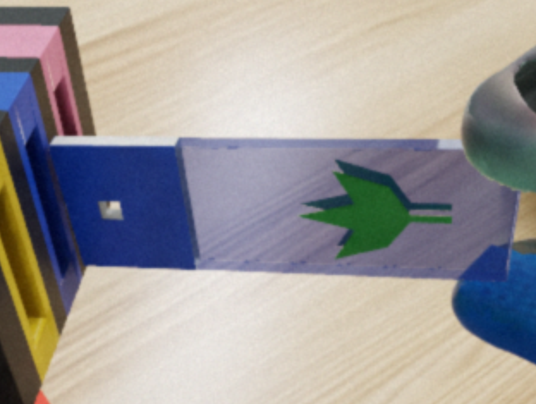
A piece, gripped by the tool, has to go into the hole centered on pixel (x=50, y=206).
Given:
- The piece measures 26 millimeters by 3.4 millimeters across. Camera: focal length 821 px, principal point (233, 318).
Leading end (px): (69, 204)
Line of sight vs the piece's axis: 66 deg
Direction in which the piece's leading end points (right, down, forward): [-0.98, -0.05, 0.21]
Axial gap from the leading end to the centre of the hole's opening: 1 mm
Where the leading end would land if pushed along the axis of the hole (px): (61, 204)
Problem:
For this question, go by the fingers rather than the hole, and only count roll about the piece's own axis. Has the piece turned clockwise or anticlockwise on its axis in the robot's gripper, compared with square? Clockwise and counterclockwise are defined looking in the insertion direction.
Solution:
Clockwise
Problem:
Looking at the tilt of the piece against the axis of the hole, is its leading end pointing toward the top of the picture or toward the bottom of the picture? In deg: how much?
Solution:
0 deg
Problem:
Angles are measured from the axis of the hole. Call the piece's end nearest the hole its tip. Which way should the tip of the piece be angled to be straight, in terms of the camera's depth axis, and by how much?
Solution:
Toward the camera, 4°
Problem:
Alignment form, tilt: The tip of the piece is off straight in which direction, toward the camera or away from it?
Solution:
The tip is off straight by 4° away from the camera.
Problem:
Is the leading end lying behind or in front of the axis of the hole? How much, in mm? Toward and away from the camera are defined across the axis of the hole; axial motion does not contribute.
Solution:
6 mm behind
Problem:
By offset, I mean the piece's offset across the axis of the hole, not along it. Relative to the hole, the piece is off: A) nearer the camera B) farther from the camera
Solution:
B
